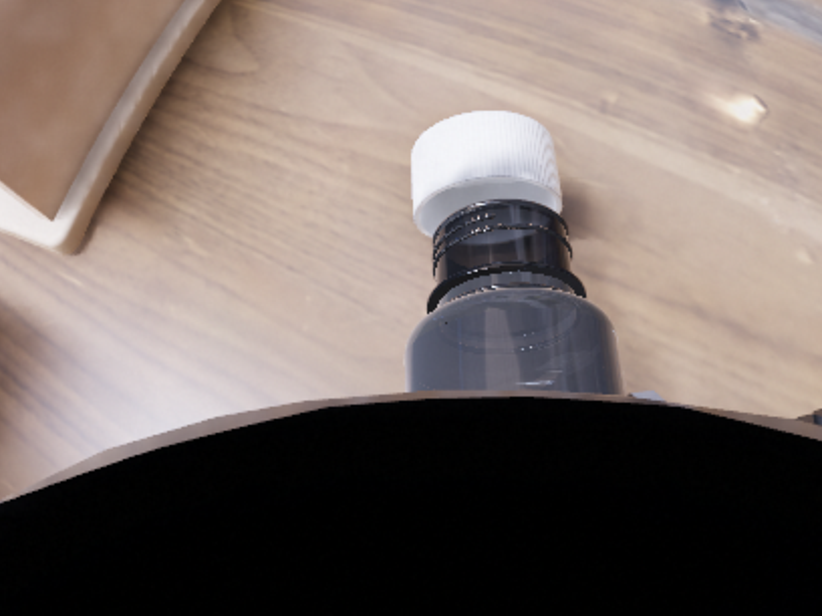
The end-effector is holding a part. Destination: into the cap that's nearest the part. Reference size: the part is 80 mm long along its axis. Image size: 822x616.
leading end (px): (500, 237)
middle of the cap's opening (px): (488, 213)
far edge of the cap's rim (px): (491, 243)
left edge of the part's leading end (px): (432, 244)
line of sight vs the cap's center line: 62°
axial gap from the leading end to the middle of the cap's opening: 7.8 mm
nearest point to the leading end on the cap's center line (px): (490, 242)
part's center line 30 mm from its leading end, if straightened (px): (514, 359)
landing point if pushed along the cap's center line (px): (497, 208)
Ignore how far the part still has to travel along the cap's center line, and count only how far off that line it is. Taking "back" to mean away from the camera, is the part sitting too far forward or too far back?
too far forward
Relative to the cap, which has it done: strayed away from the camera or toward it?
toward
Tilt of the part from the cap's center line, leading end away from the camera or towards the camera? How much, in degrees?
away, 8°
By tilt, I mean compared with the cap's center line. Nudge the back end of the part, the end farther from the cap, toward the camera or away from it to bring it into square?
Away from it
